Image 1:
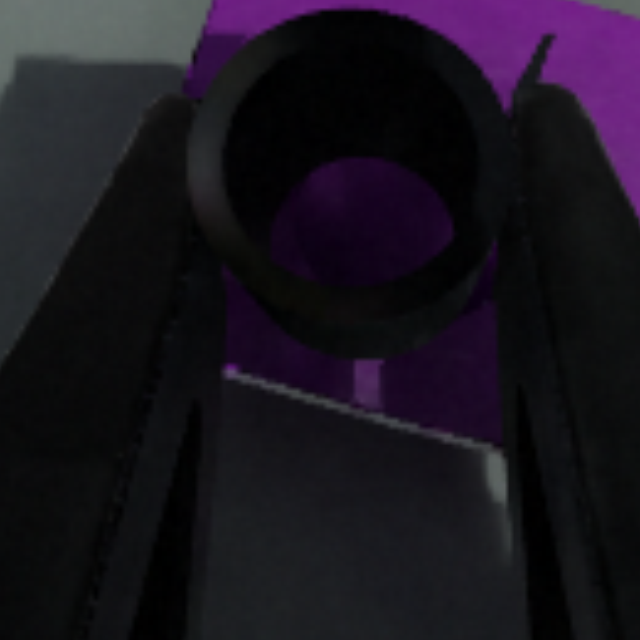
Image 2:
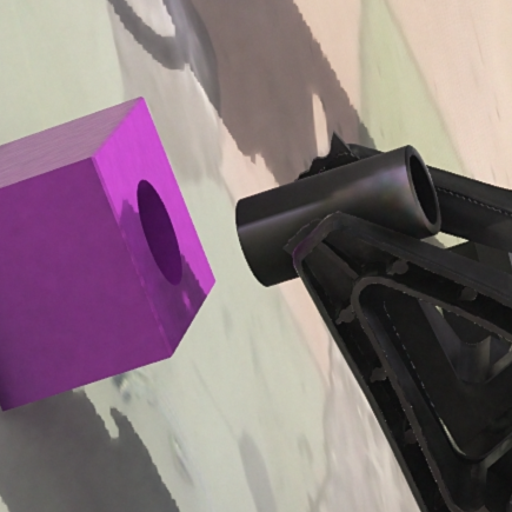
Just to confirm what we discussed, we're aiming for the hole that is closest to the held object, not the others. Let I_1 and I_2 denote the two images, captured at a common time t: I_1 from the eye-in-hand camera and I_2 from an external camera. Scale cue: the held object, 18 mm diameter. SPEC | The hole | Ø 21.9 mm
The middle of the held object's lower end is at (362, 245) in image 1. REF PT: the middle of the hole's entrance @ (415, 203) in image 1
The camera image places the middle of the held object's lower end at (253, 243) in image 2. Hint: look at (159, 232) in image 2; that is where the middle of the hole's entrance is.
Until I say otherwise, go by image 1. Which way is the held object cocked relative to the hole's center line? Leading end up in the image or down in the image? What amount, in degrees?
1 degree down
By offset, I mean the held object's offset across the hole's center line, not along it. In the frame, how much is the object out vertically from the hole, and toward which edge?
6.1 mm, toward the bottom edge
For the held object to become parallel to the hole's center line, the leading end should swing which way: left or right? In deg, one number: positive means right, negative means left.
-3
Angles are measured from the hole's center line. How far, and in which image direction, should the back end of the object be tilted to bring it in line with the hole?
3° to the right
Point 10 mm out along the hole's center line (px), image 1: (423, 185)
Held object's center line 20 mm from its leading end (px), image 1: (356, 205)
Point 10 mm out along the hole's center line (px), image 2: (206, 216)
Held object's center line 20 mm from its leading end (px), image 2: (348, 213)
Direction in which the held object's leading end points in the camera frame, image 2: [-0.90, 0.29, 0.33]
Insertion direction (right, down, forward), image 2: [-0.91, 0.30, 0.28]
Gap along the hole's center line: 1.77 cm
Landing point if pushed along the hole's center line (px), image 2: (170, 270)
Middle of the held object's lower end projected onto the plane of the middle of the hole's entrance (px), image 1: (356, 269)
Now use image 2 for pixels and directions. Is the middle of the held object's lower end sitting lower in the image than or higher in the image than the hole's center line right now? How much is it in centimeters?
0.78 cm lower
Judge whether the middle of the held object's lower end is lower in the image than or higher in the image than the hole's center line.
Lower
